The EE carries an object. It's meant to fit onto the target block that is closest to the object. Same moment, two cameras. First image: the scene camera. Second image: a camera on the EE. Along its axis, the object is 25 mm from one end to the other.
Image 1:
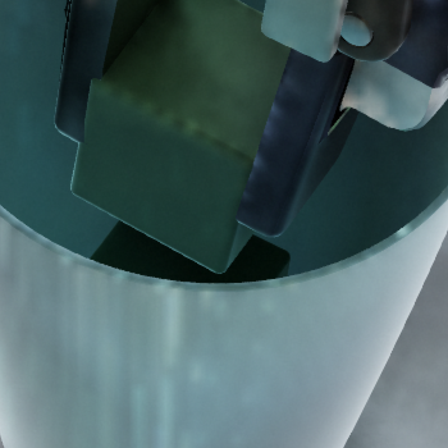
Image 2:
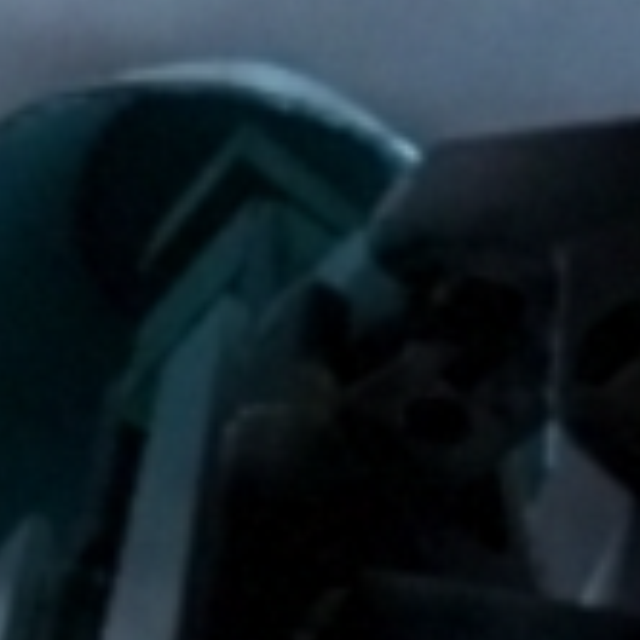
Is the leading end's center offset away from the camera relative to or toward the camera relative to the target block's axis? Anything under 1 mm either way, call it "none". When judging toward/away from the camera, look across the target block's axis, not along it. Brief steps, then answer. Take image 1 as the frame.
Image 1: leading end at (187, 180), target block at (178, 271)
Image 2: leading end at (269, 313), target block at (251, 269)
Let g be the gap along the axis, d the offset away from image 1's camera, and s the offset to the right in image 1
s ≈ 0.0 mm
In image 1 it looks 13.1 mm out along the axis: 0.6 g + 0.8 d = 13.1
In image 2 it looks 3.4 mm across the axis (right is positive): 1.0 d - 0.09 s = 3.4
Solving: g = 17.3 mm, d = 3.4 mm
=> away
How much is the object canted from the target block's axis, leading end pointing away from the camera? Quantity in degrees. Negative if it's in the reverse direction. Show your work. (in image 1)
Leading end at (187, 180)
20 mm back along its center line: (209, 88)
If it were straight, that would be at (196, 89)
The difference has a component of 2.0 px away from the camera
At about 5.55 px/mm, that's 2.0 / 5.55 = 0.4 mm
Its back end leans asin(0.4 / 20) = 1° that way, so its leading end points toward the camera
=> -1
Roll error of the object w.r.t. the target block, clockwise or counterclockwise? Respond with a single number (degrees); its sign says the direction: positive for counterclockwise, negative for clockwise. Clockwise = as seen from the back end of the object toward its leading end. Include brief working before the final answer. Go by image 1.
Across its leading end, its midline runs from (111, 139) to (264, 222)
Matched to the target block, that would run from (111, 139) to (264, 222)
So it's rolled about 0°
=> 0
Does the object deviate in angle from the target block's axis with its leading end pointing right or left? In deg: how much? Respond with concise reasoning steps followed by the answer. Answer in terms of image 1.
Leading end at (187, 180)
20 mm back along its center line: (209, 88)
If it were straight, that would be at (196, 89)
The difference has a component of 13.3 px right
At about 7.31 px/mm, that's 13.3 / 7.31 = 1.8 mm
Its back end leans asin(1.8 / 20) = 5° that way, so its leading end points left
=> left, 5°
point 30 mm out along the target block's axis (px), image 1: (190, 142)
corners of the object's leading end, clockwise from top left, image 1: (155, 85), (305, 166), (221, 280), (66, 194)
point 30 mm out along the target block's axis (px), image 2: (240, 340)
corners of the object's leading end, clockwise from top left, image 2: (255, 191), (399, 303), (281, 426), (140, 323)
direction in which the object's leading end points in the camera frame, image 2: [0.06, -0.37, 0.93]
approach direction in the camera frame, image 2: [0.05, -0.29, 0.96]
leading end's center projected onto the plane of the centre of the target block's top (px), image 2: (273, 274)
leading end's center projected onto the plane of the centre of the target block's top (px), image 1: (180, 253)
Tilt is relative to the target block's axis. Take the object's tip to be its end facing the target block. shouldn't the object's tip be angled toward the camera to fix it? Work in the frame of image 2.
no
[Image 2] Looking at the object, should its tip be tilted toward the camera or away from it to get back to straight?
away
